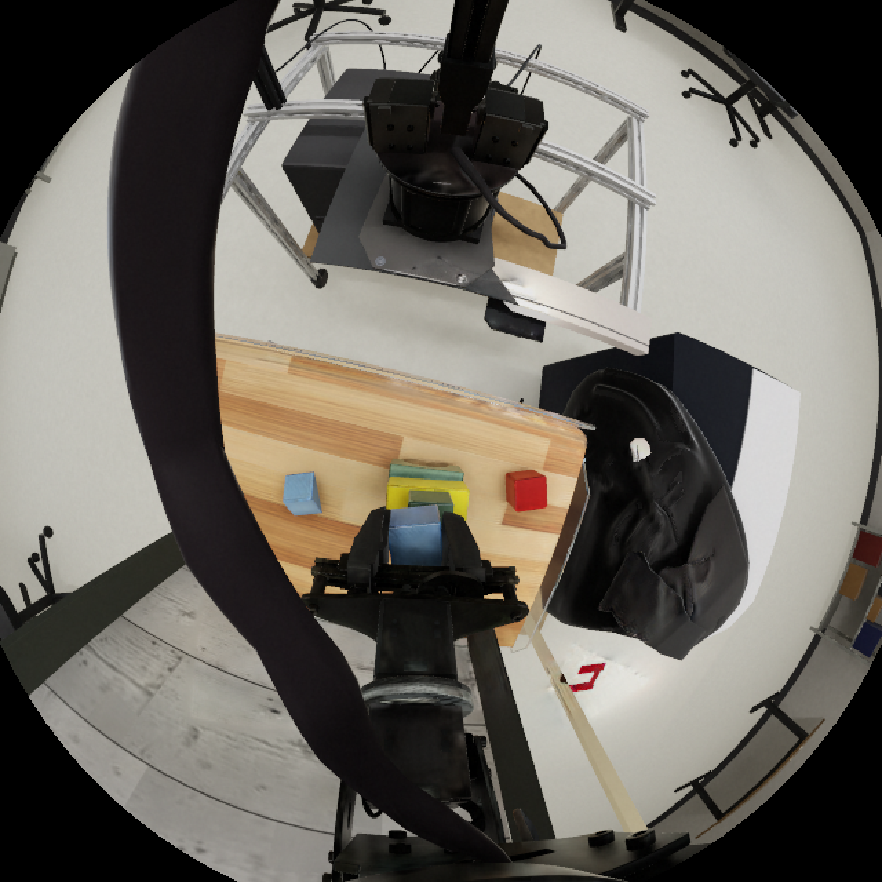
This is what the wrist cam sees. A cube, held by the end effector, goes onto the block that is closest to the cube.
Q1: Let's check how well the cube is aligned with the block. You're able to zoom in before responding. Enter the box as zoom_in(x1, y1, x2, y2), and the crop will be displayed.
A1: zoom_in(350, 470, 490, 610)
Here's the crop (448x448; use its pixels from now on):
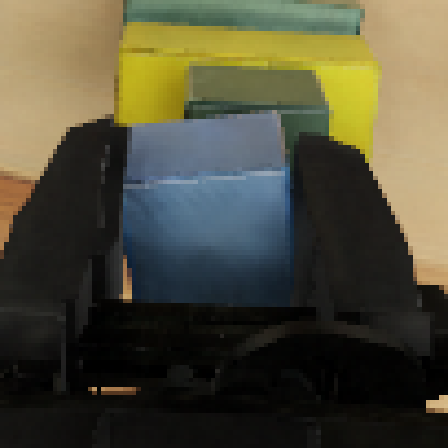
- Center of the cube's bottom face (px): (209, 185)
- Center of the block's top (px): (254, 173)
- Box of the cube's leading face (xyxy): [127, 109, 289, 256]
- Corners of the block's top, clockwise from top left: (185, 99), (333, 107), (320, 242), (177, 236)
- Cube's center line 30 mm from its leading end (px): (211, 251)
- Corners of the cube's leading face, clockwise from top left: (127, 122), (278, 109), (289, 243), (144, 256)
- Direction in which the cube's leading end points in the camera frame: [-0.08, -0.13, 0.99]
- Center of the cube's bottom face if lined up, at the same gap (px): (255, 184)
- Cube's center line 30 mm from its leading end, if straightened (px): (211, 248)
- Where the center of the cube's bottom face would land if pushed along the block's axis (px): (209, 174)
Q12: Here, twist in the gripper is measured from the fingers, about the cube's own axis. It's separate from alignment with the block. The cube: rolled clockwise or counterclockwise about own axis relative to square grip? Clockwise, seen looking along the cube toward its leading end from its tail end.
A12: Counterclockwise
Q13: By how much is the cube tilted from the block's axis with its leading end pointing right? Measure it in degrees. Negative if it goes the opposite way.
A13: 0
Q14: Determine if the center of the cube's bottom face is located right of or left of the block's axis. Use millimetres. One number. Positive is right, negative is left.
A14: -9.0
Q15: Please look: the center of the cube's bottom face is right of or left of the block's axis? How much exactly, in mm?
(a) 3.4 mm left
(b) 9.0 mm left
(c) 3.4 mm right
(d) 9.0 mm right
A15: b
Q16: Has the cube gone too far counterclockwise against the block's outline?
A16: Yes
